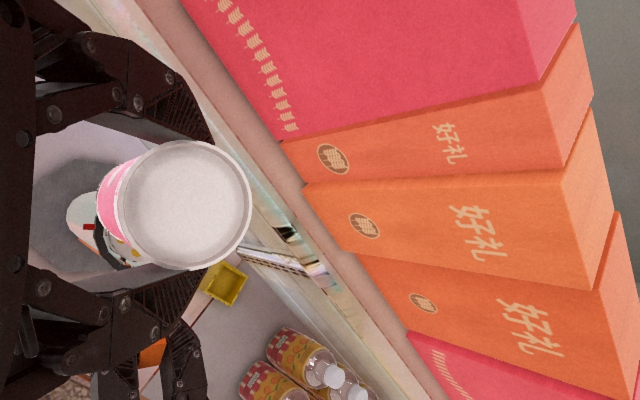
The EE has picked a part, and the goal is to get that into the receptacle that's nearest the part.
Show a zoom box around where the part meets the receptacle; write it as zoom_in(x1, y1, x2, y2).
zoom_in(0, 20, 290, 310)
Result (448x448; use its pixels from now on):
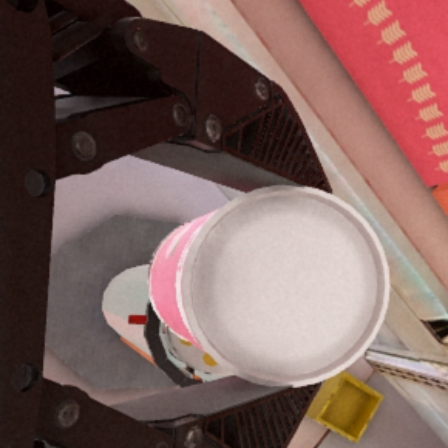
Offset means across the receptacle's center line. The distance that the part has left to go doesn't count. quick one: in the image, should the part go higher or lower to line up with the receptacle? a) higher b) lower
b
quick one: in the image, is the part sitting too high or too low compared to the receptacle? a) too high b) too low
a
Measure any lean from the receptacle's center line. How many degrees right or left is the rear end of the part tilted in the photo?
3° left.
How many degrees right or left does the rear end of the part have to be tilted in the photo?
3° right.
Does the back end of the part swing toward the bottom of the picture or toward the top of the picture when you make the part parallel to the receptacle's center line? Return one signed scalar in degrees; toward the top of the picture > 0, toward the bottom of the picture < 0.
0
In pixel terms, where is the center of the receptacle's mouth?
(231, 323)
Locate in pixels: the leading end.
(225, 281)
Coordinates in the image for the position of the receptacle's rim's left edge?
(159, 326)
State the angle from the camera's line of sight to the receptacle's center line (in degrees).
15°
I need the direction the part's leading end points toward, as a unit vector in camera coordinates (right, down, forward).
[-0.60, -0.01, 0.80]
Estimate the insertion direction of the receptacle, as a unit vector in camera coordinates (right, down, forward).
[-0.64, 0.00, 0.77]
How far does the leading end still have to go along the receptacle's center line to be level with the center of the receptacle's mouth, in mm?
Unclear when looking along the axis: probably 33 to 67 mm. A side view would help.
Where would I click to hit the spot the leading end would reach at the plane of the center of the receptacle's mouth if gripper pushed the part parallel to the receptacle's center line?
(202, 280)
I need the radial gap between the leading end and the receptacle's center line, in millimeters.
26.6 mm
